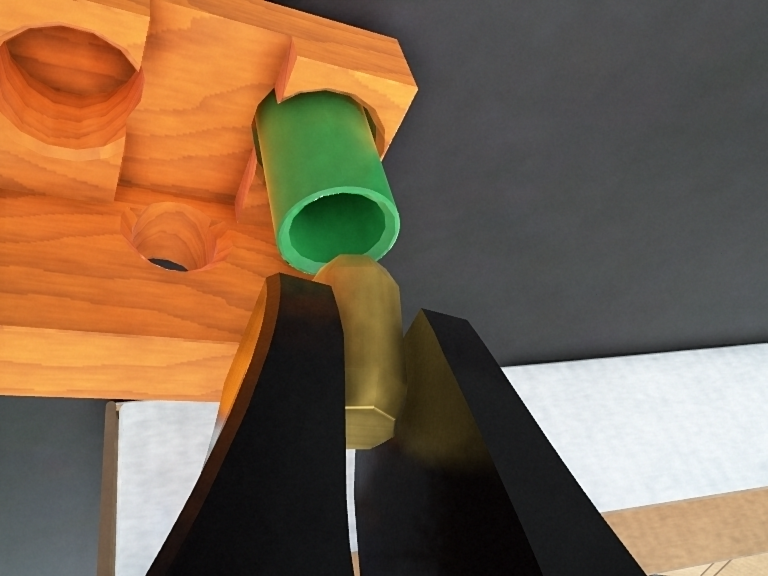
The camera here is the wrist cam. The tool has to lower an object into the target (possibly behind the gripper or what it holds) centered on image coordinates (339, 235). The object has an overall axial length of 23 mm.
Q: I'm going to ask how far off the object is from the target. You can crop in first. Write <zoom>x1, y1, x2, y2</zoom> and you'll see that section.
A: <zoom>160, 80, 610, 530</zoom>
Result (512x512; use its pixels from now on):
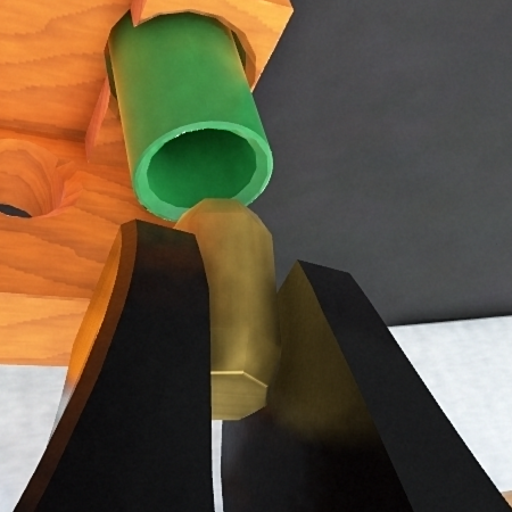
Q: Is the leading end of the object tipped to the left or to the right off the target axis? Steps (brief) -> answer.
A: Leading end at [219, 223]
20 mm back along its center line: [222, 371]
If it were straight, that would be at [258, 377]
The difference has a component of 32.7 px to the left
At about 10.44 px/mm, that's 32.7 / 10.44 = 3.1 mm
Its back end leans asin(3.1 / 20) = 9° that way, so its leading end points to the right
Answer: Right
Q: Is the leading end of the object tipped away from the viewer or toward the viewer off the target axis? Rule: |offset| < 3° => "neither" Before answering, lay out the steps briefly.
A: If it were straight, the object would be seen about 50° from end-on
It's seen about 45° from end-on
Its back end leans 50 - 45 = 5° toward the viewer, so its leading end points away from the viewer
Answer: Away
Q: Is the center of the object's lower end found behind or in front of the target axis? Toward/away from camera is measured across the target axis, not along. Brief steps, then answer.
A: Leading end at [219, 223], target at [203, 177]
Gap along the axis ≈ 11.9 mm
Pushed straight in, it lands at [201, 151]
Its miss has a component of 26.0 px toward the viewer
Scale that way ≈ 5.67 px/mm
Offset = 26.0 / 5.67 = 4.6 mm
Answer: In front
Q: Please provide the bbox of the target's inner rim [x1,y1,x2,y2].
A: [142, 131, 263, 217]
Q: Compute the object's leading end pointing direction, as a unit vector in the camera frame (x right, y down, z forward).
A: [-0.05, -0.71, 0.70]
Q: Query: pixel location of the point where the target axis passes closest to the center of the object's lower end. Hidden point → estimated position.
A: [221, 249]
